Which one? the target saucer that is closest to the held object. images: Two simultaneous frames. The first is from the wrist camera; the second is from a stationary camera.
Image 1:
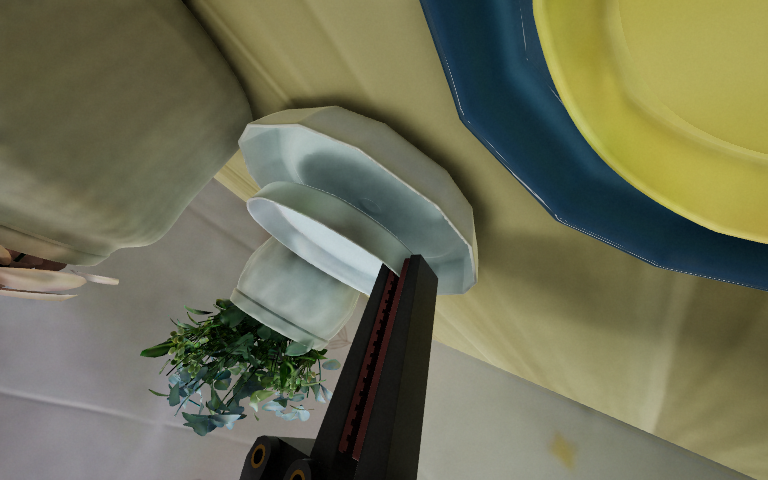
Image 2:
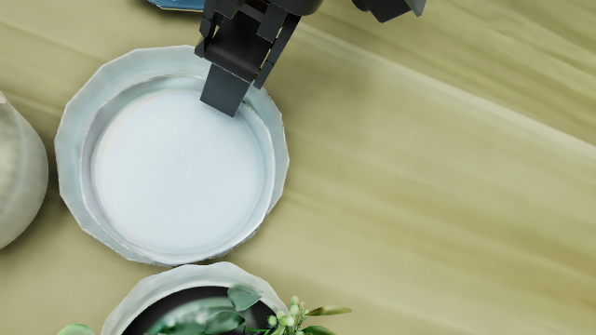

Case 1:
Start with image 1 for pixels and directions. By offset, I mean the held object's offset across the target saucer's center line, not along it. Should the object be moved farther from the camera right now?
No
